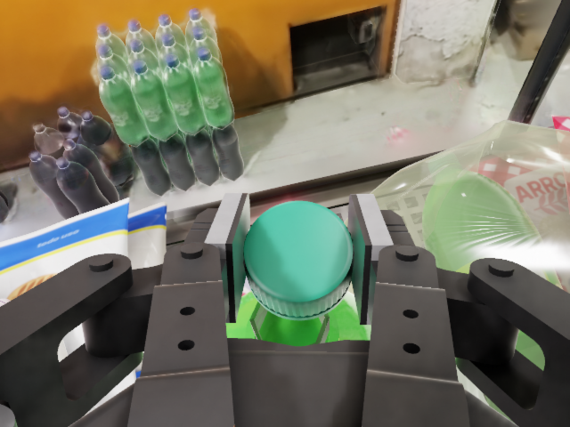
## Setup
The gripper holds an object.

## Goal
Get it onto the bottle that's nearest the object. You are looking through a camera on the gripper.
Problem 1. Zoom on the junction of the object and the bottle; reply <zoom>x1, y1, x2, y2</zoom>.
<zoom>150, 160, 400, 410</zoom>
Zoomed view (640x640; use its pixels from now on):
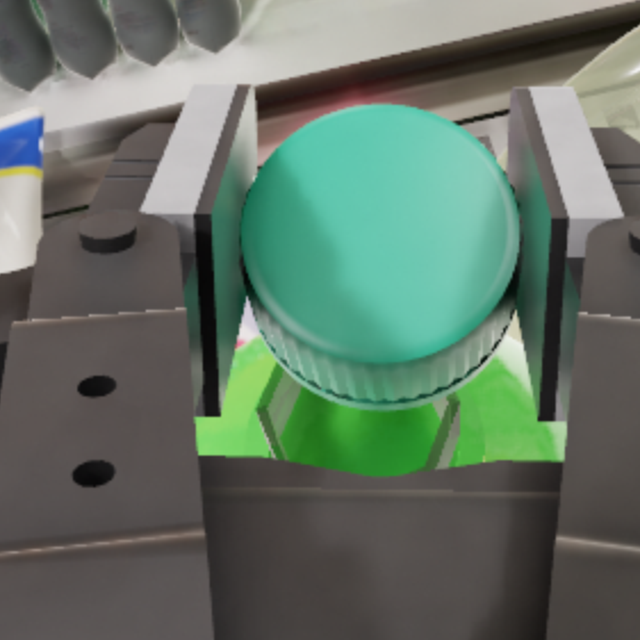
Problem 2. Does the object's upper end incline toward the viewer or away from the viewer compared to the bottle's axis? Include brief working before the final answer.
If it were straight, the object would be seen about 26° from end-on
It's seen about 20° from end-on
Its upper end leans 26 - 20 = 6° toward the viewer, so its bottom points away from the viewer
Answer: Toward
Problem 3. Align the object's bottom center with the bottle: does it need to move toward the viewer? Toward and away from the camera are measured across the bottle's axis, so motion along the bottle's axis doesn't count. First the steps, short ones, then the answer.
Bottom at [383, 278], bottle at [358, 404]
Gap along the axis ≈ 21.2 mm
Pushed straight on, it lands at [390, 350]
Its miss has a component of 49.3 px away from the viewer
Scale that way ≈ 7.29 px/mm
Offset = 49.3 / 7.29 = 6.8 mm
Answer: Yes
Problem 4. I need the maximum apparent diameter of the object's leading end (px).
269 px
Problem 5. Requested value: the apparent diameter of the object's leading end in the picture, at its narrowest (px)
253 px
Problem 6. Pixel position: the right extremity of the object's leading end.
[516, 262]
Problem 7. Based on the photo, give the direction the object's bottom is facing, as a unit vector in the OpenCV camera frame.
[0.05, 0.44, 0.90]
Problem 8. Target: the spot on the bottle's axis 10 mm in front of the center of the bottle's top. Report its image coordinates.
[353, 374]
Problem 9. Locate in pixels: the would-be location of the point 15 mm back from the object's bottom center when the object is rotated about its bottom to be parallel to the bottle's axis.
[377, 216]
